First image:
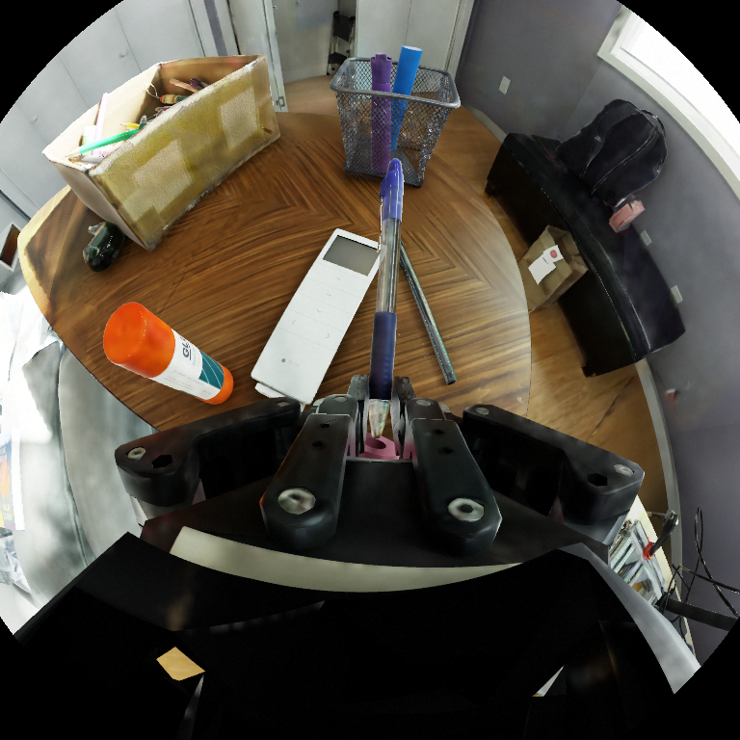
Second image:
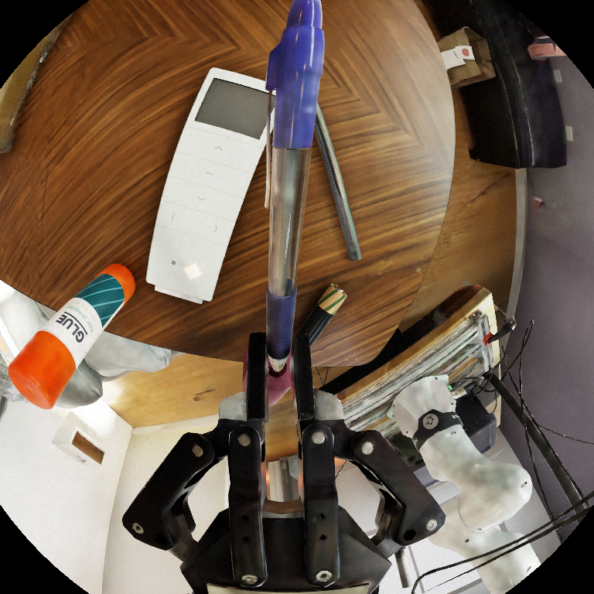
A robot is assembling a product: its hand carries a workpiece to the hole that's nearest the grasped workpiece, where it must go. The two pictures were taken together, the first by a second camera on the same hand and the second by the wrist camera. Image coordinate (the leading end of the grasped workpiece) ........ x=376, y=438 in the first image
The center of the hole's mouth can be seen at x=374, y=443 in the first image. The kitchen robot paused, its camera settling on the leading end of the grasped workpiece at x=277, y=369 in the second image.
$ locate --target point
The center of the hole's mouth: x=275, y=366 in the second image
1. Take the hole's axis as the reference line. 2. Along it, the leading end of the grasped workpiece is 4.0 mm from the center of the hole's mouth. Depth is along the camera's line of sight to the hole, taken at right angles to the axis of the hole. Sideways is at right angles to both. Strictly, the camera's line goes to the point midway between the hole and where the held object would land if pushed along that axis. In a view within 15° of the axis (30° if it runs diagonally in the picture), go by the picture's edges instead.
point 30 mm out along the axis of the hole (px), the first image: x=392, y=384
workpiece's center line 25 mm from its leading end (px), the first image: x=380, y=385
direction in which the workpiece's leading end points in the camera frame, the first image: [-0.07, 1.00, 0.02]
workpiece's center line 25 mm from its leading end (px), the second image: x=278, y=341
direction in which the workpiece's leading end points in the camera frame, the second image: [-0.08, 0.71, 0.70]
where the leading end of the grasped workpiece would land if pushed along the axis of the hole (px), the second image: x=275, y=371
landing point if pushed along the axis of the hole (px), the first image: x=373, y=445

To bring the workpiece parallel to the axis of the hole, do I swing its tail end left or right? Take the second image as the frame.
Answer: right

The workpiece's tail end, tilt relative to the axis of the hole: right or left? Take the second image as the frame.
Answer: left

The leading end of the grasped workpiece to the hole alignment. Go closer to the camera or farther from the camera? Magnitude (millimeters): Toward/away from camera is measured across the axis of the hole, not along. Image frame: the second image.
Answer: 3 mm farther

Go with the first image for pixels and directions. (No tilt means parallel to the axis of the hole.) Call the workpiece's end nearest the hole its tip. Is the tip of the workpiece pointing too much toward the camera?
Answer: Yes

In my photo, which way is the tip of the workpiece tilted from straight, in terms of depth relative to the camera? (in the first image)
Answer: Toward the camera

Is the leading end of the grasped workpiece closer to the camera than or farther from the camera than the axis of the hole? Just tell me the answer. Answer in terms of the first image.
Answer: closer

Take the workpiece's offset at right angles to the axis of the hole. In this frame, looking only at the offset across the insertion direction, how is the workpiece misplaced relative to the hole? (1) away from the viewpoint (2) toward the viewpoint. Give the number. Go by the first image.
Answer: 2
